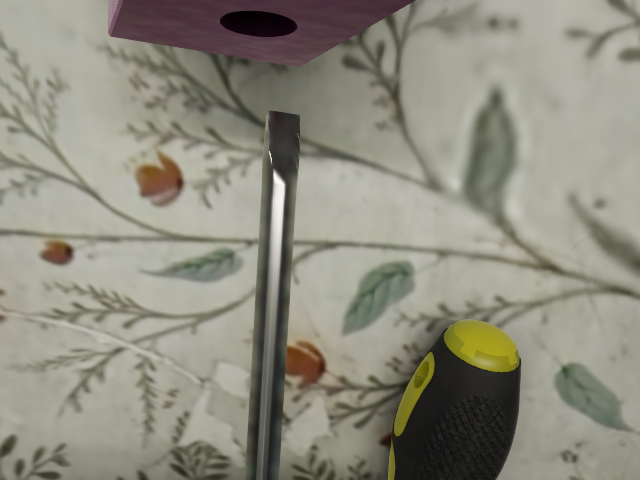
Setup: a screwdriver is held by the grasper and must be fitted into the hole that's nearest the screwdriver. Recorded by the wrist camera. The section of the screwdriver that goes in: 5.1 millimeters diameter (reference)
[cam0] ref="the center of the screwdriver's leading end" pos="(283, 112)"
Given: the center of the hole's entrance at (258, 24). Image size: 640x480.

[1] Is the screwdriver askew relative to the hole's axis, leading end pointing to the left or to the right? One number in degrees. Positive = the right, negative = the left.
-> 1
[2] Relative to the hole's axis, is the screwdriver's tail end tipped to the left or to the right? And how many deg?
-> left, 1 degree
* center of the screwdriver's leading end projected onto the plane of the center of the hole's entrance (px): (286, 27)
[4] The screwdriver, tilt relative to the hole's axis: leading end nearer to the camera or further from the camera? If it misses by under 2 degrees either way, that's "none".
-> none
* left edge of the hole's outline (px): (219, 21)
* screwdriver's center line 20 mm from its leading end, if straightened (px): (278, 257)
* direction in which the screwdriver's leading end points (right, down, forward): [0.06, -1.00, -0.02]
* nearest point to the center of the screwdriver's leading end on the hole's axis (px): (255, 110)
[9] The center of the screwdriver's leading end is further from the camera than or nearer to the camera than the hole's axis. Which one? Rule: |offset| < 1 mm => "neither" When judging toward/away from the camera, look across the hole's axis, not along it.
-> neither
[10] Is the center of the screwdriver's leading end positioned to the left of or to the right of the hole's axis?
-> right
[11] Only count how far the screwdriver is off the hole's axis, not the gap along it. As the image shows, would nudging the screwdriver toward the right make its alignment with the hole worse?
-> Yes
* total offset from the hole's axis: 3.8 mm
